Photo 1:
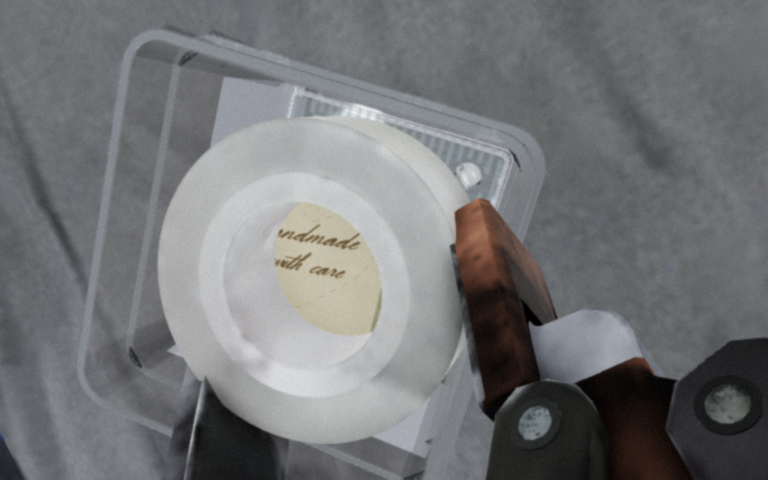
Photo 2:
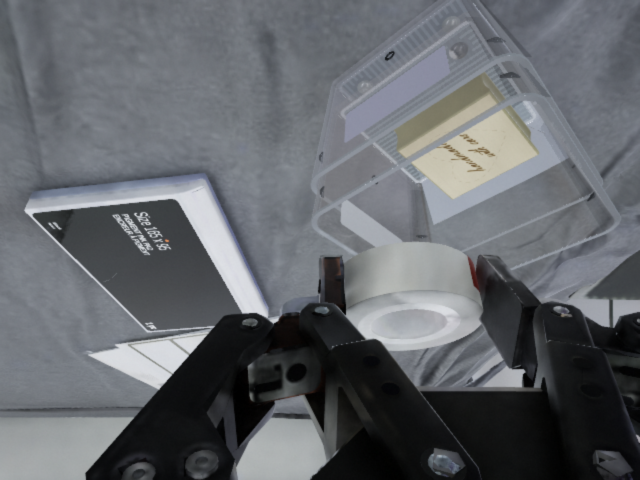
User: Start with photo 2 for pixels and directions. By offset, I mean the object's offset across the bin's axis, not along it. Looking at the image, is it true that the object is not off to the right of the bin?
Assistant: Yes

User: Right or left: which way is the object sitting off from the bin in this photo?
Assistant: left

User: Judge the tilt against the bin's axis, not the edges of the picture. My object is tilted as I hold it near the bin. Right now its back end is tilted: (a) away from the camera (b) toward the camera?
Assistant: a

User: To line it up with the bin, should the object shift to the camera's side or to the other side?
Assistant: the other side

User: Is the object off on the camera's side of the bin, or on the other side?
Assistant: the camera's side
